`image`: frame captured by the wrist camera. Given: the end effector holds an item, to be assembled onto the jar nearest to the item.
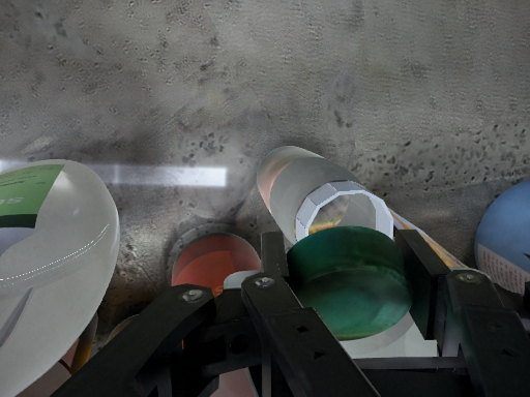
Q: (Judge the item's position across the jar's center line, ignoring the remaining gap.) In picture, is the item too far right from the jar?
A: No
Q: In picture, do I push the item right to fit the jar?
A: Yes
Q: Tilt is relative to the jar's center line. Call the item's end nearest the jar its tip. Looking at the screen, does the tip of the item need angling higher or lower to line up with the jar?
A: Lower
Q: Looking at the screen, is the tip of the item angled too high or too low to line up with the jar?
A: Too high
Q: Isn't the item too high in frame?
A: No
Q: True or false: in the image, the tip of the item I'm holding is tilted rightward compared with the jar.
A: True
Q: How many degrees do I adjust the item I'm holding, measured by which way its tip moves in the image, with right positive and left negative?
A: -8°
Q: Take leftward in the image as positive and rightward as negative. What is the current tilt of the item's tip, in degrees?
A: -8°
